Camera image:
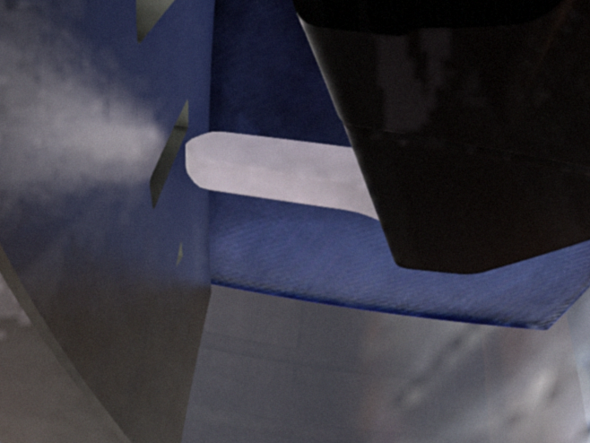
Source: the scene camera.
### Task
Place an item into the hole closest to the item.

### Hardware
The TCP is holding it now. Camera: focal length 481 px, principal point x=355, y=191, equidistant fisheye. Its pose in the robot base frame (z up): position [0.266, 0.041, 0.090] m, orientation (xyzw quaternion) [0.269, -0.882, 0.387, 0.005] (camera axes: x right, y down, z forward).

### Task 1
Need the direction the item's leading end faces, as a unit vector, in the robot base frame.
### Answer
[0.88, 0.48, -0.04]
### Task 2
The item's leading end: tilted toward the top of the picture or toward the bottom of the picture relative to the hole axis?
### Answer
down
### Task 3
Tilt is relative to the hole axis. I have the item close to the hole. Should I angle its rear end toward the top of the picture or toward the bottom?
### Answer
Bottom
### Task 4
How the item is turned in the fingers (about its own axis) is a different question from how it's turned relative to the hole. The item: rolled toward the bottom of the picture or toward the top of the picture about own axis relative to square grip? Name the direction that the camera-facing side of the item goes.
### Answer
up
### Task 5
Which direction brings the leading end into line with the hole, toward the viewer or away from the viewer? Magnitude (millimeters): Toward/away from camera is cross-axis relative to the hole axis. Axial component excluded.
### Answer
0.4 mm away
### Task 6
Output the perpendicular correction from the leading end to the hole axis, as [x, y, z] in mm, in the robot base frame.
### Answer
[0.2, -0.5, -0.1]
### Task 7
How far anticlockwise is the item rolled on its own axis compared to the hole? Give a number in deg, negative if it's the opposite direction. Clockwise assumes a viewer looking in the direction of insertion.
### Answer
-11
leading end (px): x=185, y=155
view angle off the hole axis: 76°
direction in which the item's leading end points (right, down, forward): [-0.98, -0.13, -0.13]
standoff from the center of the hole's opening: 2.2 mm
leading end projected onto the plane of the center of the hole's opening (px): x=169, y=153
